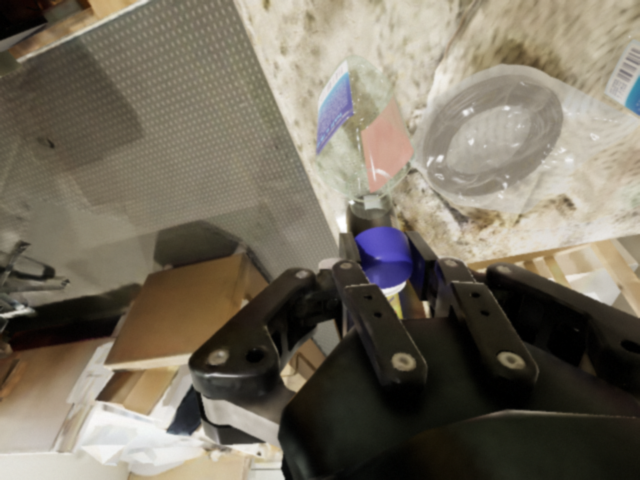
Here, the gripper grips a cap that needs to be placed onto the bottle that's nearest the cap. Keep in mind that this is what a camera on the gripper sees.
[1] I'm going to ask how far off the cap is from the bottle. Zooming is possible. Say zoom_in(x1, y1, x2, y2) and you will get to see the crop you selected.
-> zoom_in(290, 170, 430, 310)
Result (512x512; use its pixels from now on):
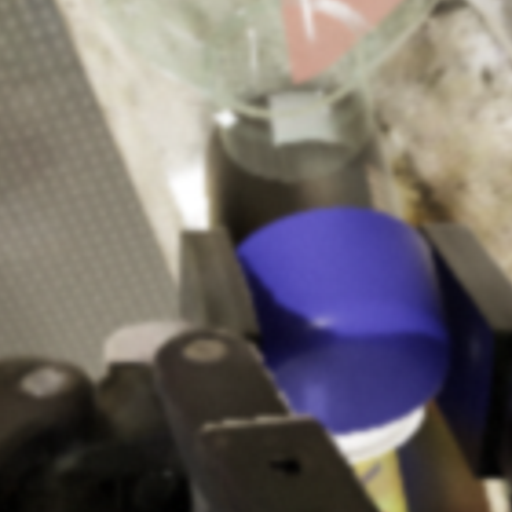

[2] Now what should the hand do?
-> Swing the cap's back end 3° towards the camera, pivoting on its leading end. Move the cap 2.1 mm towards the camera. Then guide it straight on.

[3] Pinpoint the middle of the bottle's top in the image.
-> (297, 125)

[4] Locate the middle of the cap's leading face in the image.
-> (324, 276)

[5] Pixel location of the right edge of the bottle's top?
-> (375, 112)

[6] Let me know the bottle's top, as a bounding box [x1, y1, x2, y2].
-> [221, 64, 375, 181]

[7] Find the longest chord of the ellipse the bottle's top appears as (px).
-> 156

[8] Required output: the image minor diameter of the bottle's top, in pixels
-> 116

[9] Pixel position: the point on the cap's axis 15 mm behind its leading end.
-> (339, 360)

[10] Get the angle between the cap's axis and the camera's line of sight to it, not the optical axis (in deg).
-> 52

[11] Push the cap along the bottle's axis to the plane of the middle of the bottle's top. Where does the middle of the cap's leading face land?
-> (302, 134)

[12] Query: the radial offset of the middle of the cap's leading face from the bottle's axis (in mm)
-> 2.2
